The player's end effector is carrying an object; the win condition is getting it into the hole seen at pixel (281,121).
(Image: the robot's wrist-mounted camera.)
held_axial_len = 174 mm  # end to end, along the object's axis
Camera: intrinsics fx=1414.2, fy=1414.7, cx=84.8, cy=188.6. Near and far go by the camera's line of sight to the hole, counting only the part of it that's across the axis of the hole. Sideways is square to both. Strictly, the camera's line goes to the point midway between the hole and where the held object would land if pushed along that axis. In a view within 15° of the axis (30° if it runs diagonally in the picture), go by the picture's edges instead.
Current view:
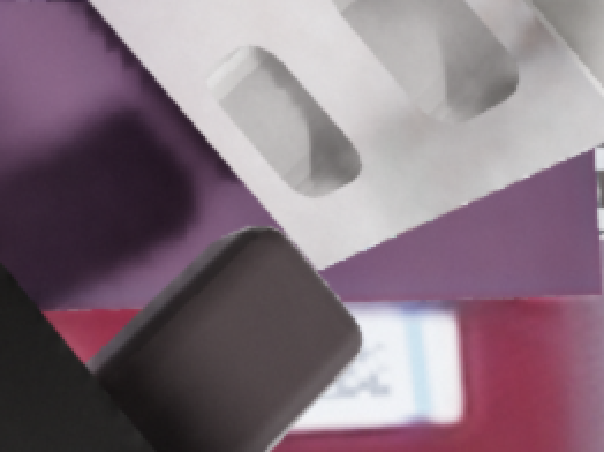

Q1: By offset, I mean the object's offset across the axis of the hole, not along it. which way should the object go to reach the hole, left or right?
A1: left

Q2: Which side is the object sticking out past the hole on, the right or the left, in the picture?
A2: right

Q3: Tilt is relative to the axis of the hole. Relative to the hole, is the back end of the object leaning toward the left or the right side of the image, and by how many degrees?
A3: Toward the left side, 2 degrees

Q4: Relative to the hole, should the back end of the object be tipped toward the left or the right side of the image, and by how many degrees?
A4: Toward the right side, 2 degrees

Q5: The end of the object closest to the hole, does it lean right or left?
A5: It leans right.

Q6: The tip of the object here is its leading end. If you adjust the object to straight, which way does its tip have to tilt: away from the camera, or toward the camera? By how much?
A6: Away from the camera, 2 degrees

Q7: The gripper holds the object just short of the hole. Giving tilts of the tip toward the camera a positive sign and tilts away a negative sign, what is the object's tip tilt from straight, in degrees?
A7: +2°

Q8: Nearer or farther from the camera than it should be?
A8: farther

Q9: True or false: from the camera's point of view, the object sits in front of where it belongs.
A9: False

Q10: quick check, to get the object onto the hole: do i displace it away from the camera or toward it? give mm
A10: toward the camera, 6.1 mm
